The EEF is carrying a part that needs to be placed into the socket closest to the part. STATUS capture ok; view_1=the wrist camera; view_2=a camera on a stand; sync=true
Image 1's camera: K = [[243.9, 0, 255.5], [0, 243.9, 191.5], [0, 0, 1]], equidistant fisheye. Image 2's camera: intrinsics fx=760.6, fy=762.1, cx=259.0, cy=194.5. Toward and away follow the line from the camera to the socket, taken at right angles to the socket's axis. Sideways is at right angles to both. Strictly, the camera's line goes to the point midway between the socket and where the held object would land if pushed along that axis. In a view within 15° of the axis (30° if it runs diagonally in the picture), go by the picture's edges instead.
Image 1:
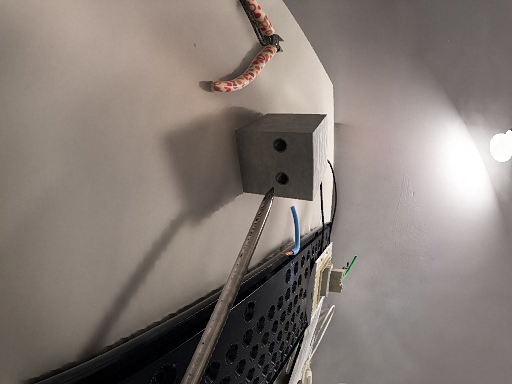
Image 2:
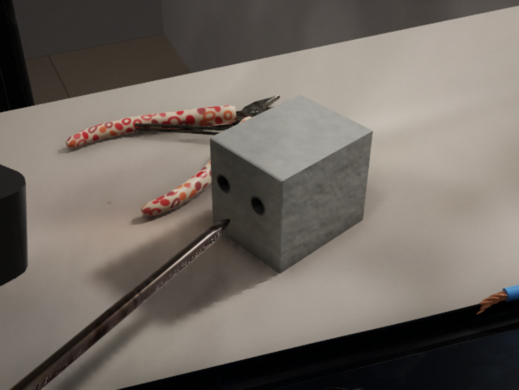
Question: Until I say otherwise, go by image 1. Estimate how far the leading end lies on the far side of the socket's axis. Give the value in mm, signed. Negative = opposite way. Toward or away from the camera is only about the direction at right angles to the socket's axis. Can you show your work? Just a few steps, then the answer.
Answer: Image 1: leading end at (273, 188), socket at (282, 178)
Image 2: leading end at (228, 220), socket at (257, 205)
Let g be the gap along the axis, d the offset away from image 1's camera, and s the offset to the right in image 1
s ≈ -0.7 mm
In image 1 it looks 6.1 mm out along the axis: 0.53 g + 0.85 d = 6.1
In image 2 it looks 11.0 mm out along the axis: 0.83 g - 0.08 d - 0.55 s = 11.0
Solving: g = 12.7 mm, d = -0.8 mm
=> -0.8

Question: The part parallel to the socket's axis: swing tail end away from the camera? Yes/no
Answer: no

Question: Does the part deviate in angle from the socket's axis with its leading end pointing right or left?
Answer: left
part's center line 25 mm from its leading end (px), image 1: (256, 228)
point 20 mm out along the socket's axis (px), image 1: (268, 197)
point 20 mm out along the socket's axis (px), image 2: (214, 230)
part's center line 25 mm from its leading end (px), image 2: (184, 257)
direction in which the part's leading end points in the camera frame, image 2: [0.54, -0.45, 0.71]
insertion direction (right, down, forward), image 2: [0.73, -0.40, 0.56]
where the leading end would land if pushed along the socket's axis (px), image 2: (255, 205)
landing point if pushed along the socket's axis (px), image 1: (281, 177)

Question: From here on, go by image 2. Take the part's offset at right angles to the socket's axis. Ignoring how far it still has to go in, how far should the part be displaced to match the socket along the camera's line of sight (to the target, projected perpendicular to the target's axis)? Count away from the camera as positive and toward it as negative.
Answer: -0.8 mm

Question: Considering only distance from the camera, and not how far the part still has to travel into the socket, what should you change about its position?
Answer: Move it closer to the camera

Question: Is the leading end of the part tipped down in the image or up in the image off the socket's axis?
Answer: up

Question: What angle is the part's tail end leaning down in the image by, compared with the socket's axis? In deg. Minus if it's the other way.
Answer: 8
